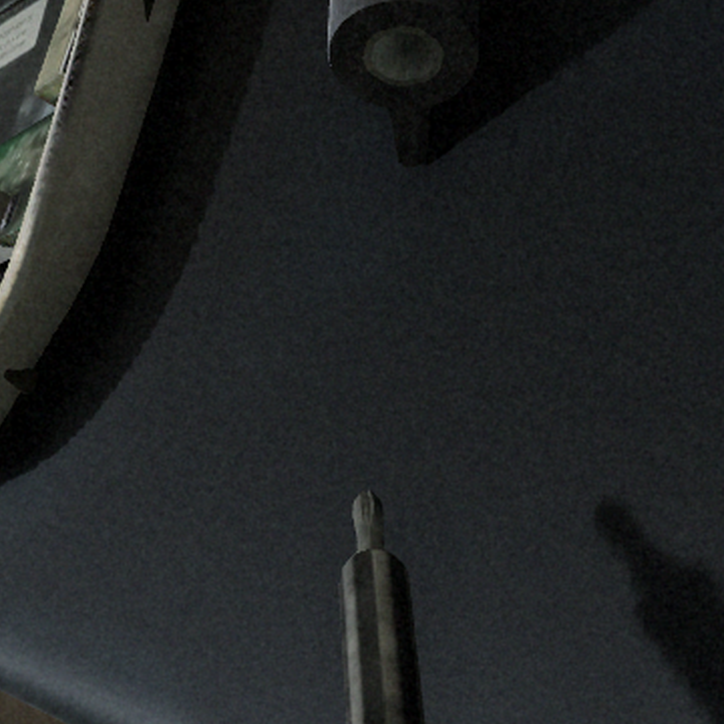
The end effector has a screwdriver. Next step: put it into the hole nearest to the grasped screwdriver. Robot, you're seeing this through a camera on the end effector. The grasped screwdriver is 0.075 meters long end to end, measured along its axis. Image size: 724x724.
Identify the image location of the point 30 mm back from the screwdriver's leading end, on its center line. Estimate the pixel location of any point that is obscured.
(381, 674)
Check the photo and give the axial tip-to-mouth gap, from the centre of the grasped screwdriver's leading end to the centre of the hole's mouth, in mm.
65.1 mm
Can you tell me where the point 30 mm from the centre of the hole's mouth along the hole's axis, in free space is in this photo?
(399, 241)
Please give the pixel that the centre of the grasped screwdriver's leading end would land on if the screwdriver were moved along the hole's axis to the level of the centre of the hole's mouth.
(378, 56)
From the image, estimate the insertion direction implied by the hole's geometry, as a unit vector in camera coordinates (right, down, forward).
[0.00, -0.85, 0.52]
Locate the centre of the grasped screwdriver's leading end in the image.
(366, 494)
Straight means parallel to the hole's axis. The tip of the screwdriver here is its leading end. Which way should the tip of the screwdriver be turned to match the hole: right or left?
Right
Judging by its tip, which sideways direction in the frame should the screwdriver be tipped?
Right
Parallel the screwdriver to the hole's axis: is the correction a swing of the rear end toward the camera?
No
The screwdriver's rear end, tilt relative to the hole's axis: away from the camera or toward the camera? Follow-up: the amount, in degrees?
Toward, 24°
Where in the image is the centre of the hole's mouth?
(403, 56)
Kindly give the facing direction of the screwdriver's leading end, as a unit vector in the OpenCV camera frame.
[-0.08, -0.57, 0.82]
